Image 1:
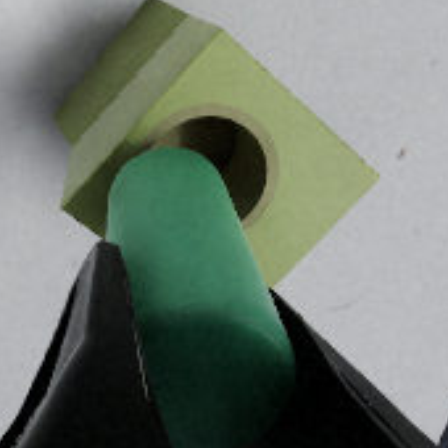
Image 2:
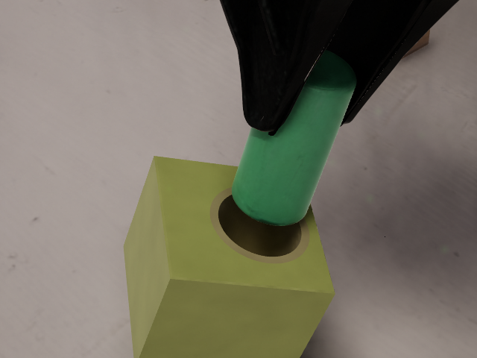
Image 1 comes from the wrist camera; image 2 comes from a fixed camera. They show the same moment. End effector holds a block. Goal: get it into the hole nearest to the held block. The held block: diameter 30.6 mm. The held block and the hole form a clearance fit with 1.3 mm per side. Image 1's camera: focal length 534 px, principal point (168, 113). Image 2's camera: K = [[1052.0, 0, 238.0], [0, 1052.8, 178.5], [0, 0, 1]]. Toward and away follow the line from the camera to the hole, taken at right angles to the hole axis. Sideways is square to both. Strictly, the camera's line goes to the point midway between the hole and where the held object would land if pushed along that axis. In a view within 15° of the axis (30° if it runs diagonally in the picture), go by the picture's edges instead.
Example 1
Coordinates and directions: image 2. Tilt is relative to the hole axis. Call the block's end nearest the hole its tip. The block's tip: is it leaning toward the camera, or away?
toward
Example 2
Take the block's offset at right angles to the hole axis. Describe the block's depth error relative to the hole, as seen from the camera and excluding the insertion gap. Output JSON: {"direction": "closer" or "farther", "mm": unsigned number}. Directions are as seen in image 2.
{"direction": "farther", "mm": 11.7}
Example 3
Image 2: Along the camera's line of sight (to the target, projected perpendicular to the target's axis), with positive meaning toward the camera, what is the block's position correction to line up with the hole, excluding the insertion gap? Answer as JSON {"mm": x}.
{"mm": 11.7}
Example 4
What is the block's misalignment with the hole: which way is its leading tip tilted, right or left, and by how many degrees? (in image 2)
Right, 4 degrees
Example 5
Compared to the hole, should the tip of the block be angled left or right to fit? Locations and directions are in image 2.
Left.
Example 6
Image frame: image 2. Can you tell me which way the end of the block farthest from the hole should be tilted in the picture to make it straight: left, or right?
Right
